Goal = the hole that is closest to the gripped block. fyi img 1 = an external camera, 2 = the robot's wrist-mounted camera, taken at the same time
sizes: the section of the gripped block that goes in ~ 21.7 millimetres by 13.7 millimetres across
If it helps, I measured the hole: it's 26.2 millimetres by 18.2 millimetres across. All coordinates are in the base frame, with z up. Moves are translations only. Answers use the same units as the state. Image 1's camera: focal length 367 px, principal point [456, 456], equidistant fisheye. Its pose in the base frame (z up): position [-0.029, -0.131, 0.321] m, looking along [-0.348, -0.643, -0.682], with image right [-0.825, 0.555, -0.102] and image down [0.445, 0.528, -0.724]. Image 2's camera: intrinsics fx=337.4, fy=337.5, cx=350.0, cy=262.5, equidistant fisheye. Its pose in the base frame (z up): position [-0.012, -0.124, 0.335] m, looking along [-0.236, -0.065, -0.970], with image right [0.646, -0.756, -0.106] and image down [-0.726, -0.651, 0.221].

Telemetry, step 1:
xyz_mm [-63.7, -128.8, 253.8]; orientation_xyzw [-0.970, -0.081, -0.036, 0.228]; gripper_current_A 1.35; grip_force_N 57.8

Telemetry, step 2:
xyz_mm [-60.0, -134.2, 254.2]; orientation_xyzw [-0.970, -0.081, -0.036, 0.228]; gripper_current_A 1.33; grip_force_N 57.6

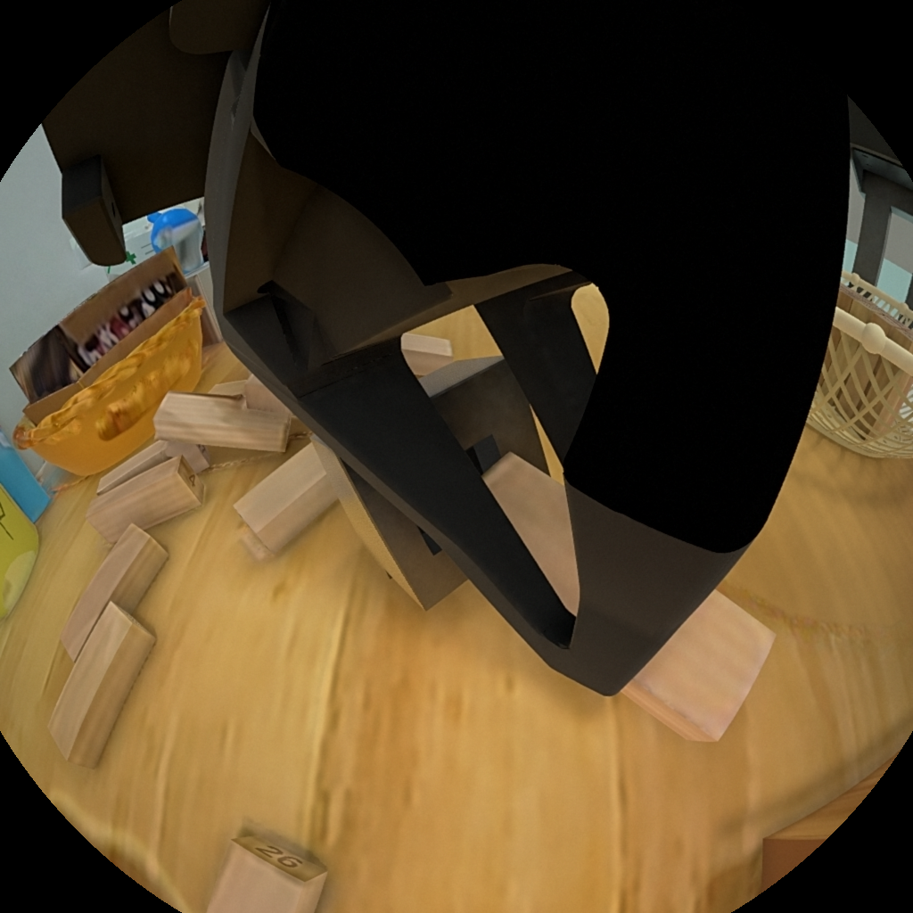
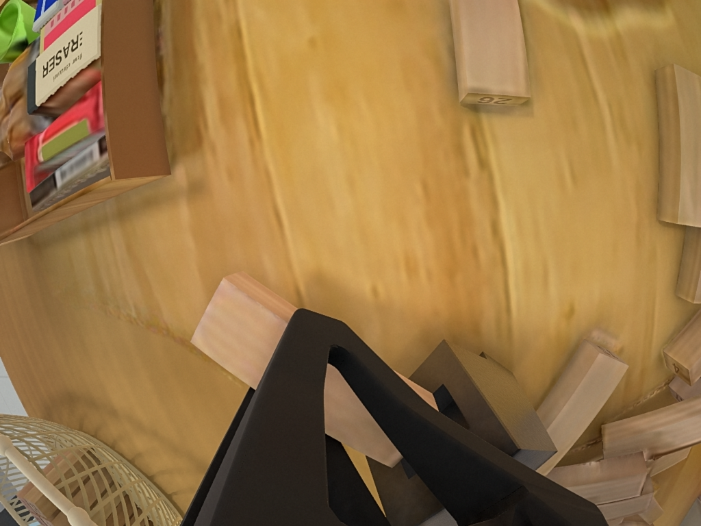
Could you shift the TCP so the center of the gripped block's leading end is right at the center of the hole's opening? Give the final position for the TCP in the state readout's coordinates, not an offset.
[-59.0, -138.8, 252.3]

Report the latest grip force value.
57.6 N

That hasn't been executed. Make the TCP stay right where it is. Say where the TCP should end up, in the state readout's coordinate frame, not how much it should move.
[-60.0, -134.2, 254.2]
